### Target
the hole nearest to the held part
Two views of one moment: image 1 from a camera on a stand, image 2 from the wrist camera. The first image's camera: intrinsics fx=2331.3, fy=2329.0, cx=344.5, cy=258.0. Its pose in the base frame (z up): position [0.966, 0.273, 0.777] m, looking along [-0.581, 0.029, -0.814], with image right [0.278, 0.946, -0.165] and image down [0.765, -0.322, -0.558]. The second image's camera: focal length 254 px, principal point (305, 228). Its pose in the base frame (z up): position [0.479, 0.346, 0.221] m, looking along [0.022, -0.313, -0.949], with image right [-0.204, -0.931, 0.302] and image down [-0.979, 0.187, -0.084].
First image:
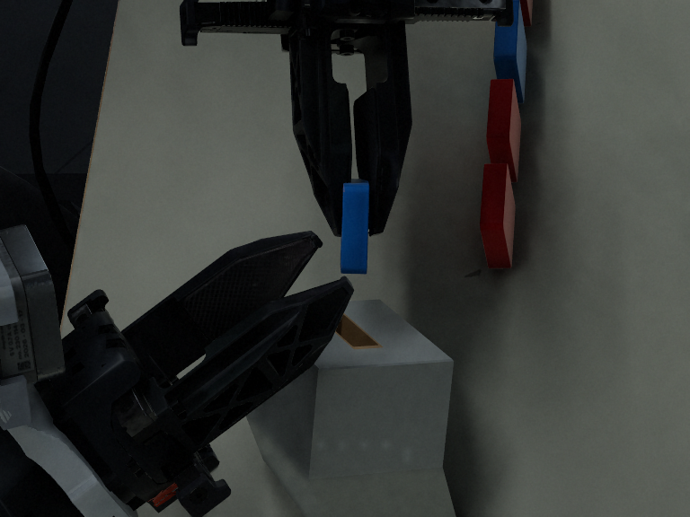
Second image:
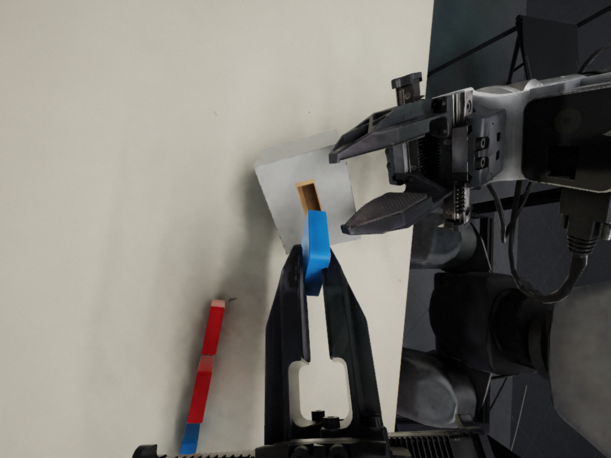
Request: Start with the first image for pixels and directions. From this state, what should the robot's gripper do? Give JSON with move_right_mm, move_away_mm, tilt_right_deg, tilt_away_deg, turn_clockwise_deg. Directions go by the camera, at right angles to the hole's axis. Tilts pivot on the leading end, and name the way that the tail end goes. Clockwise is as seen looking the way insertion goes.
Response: {"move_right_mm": 0.1, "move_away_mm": -2.3, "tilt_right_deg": 3, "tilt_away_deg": -12, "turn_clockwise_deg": -23}

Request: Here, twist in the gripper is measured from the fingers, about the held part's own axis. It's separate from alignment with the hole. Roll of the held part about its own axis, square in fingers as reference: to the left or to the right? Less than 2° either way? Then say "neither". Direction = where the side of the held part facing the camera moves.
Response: left
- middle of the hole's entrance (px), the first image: (348, 330)
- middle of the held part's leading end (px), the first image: (353, 269)
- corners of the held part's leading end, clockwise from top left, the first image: (340, 264), (365, 265), (366, 275), (340, 274)
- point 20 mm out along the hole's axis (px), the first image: (352, 278)
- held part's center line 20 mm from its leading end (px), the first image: (354, 214)
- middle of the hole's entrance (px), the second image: (312, 209)
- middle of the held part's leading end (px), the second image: (312, 231)
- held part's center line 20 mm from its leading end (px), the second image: (313, 258)
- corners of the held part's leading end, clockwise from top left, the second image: (308, 208), (325, 209), (315, 250), (300, 249)
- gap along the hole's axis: 23 mm
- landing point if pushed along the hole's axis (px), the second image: (311, 212)
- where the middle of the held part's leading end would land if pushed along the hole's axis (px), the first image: (347, 328)

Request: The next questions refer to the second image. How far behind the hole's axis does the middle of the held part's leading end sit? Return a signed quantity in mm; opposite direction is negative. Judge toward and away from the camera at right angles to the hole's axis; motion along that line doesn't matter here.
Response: 2

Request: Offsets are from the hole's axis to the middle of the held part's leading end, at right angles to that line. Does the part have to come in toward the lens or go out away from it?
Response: in

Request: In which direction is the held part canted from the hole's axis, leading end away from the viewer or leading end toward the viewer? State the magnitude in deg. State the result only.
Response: 12° toward

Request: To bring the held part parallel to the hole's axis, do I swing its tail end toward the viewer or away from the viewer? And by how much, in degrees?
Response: 12° toward
